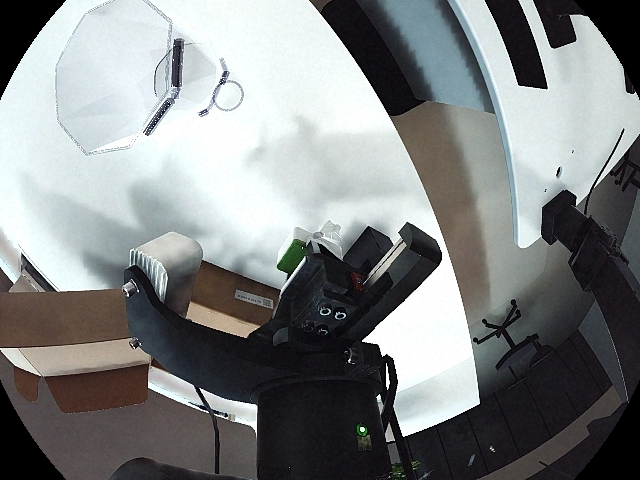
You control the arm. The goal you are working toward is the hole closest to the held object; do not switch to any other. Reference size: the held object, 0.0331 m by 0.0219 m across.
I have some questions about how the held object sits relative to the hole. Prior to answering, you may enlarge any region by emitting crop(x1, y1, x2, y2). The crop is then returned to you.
crop(250, 190, 400, 340)
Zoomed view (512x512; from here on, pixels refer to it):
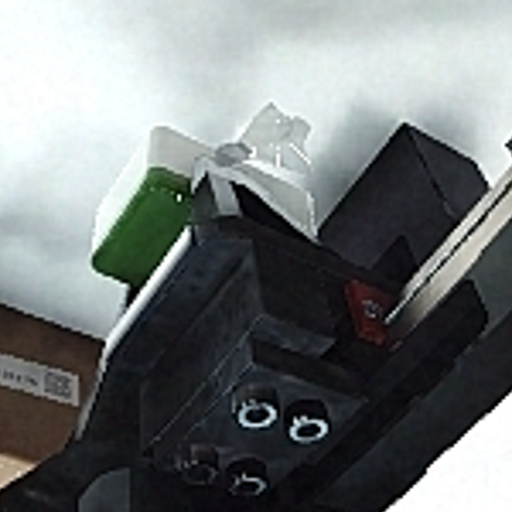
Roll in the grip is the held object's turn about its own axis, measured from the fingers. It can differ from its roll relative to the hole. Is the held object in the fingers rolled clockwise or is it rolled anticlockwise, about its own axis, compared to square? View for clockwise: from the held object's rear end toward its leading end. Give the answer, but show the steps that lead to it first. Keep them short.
Across its leading end, its midline runs from (246, 299) to (318, 221)
Square in the fingers, that would run from (247, 304) to (317, 216)
So it's rolled about 6° clockwise
Final answer: Clockwise
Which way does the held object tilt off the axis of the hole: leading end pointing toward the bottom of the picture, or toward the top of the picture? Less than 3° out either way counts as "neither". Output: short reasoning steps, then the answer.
Leading end at (281, 262)
30 mm back along its center line: (173, 217)
If it were straight, that would be at (174, 218)
The difference has a component of 0.1 px toward the top of the picture
At about 4.29 px/mm, that's 0.1 / 4.29 = 0.0 mm
Its rear end leans asin(0.0 / 30) = 0° that way
Final answer: neither
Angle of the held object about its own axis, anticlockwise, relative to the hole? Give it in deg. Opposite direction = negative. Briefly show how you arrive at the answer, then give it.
Across its leading end, its midline runs from (246, 299) to (318, 221)
Matched to the hole, that would run from (247, 305) to (317, 216)
So it's rolled about 7° clockwise
Final answer: -7
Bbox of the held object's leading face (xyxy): [245, 191, 322, 331]
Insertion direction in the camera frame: [0.85, 0.39, 0.37]
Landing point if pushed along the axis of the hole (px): (379, 302)
